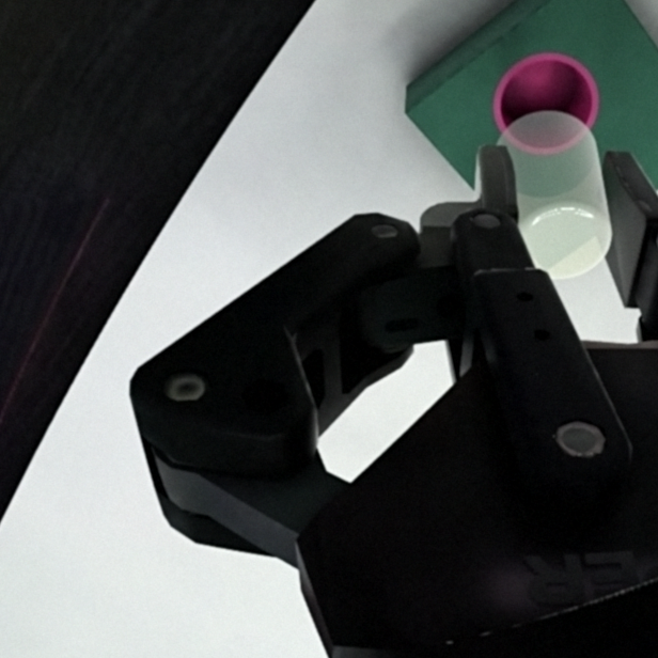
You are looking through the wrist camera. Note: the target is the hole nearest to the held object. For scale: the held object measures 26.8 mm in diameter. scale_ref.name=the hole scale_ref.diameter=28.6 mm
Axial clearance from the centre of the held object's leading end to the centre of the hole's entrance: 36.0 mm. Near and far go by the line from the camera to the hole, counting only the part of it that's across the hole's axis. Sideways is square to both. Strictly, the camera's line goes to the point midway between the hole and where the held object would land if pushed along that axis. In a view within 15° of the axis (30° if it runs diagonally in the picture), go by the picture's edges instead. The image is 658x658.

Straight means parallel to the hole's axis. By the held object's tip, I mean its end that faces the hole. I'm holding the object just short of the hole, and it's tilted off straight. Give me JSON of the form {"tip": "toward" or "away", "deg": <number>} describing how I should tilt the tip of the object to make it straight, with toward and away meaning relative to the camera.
{"tip": "away", "deg": 8}
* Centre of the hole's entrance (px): (546,105)
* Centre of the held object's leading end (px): (545,155)
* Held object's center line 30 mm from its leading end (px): (559,228)
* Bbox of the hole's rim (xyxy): [500, 60, 592, 148]
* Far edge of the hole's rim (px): (565,143)
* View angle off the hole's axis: 21°
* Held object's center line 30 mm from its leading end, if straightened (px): (568,207)
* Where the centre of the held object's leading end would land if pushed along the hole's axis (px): (525,111)
